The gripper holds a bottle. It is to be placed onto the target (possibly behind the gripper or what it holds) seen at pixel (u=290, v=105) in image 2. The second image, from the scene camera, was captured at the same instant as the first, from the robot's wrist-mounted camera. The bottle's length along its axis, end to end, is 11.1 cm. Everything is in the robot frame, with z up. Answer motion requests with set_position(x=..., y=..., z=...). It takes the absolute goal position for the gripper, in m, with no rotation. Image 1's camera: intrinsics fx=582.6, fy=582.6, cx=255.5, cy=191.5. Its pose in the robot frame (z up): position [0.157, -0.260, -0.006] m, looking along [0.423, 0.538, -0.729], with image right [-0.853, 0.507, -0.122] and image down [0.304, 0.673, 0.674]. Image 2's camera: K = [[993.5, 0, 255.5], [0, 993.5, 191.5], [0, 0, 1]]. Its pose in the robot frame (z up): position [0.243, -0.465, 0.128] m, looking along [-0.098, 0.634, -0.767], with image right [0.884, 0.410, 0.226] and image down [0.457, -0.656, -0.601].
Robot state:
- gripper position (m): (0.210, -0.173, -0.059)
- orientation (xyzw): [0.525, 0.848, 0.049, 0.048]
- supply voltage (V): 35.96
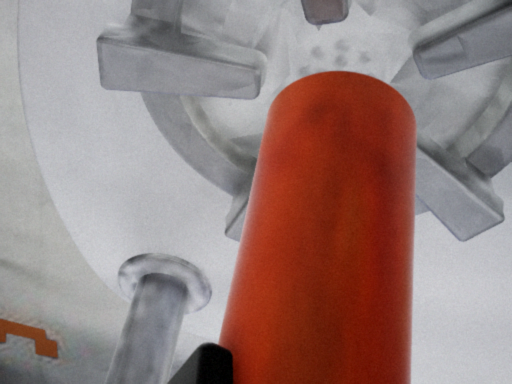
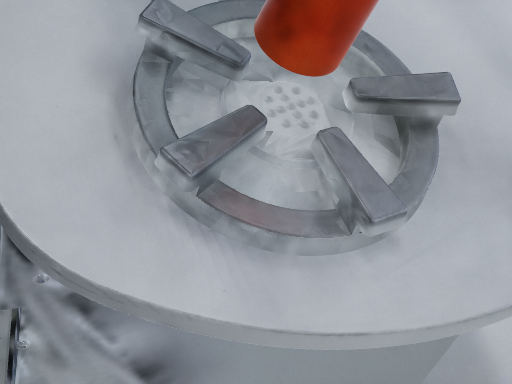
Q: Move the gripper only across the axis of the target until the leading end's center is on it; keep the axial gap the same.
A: set_position(x=0.215, y=-0.164, z=-0.059)

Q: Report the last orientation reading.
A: [0.525, 0.848, 0.049, 0.048]
